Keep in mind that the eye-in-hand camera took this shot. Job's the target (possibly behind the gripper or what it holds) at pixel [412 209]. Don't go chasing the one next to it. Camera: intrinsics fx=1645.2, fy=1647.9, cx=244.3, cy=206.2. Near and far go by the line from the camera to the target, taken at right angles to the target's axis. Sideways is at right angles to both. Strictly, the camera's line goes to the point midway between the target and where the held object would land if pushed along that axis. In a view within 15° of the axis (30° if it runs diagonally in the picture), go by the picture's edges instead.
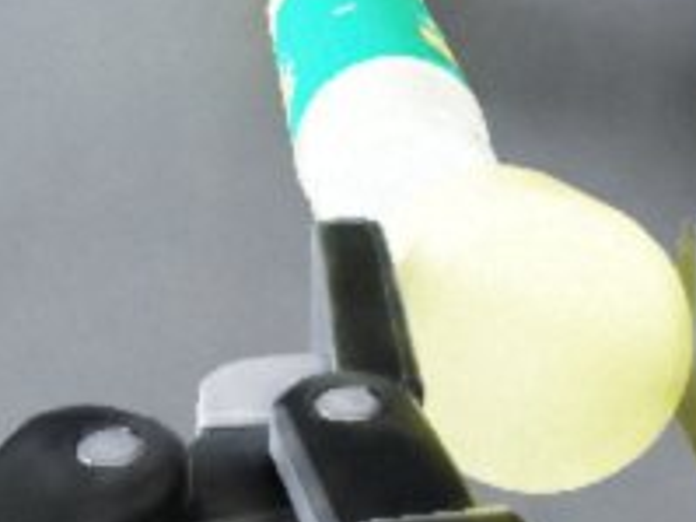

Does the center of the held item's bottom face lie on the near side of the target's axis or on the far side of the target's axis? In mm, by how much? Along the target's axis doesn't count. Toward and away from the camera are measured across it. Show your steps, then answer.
Leading end at [494, 297], target at [412, 209]
Gap along the axis ≈ 39.1 mm
Pushed straight on, it lands at [445, 180]
Its miss has a component of 15.7 px to the near side
Scale that way ≈ 6.65 px/mm
Offset = 15.7 / 6.65 = 2.4 mm
=> 2.4 mm to the near side
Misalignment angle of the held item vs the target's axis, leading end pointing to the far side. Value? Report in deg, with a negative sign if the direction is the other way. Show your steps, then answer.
If it were straight, the held item would be seen about 27° from end-on
It's seen about 14° from end-on
Its tail end leans 27 - 14 = 13° to the near side, so its leading end points to the far side
=> 13
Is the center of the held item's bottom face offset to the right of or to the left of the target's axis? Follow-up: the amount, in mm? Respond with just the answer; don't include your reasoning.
5.7 mm right
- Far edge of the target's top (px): [441, 285]
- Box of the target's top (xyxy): [322, 124, 501, 291]
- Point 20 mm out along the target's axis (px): [431, 266]
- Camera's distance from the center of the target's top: 23.1 cm
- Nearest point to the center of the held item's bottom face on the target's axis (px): [454, 331]
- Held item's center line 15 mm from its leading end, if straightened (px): [518, 355]
